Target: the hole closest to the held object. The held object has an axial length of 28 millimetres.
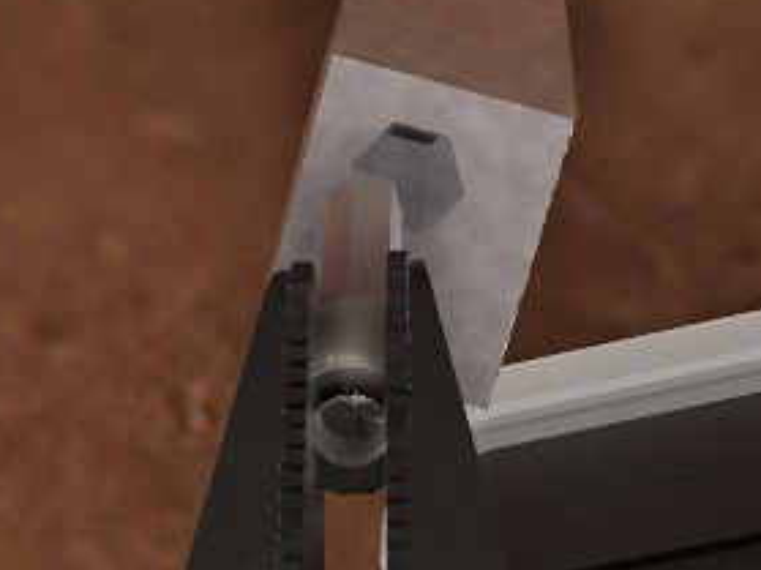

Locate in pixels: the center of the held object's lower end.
(365, 205)

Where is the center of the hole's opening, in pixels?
(408, 179)

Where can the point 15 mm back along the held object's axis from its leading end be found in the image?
(359, 312)

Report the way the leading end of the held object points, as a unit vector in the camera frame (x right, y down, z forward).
[0.04, -0.24, 0.97]

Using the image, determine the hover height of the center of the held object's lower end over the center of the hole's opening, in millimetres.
6.7

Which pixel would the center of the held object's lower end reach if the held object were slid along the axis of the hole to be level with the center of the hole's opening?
(371, 166)

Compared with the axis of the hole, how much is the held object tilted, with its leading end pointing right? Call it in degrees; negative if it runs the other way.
-2

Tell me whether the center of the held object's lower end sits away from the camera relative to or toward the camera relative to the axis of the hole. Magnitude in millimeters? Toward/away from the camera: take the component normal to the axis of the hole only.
0.5 mm toward

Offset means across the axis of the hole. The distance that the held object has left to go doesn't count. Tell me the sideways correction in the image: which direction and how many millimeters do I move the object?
Right, 2.4 mm

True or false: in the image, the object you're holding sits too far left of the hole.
True
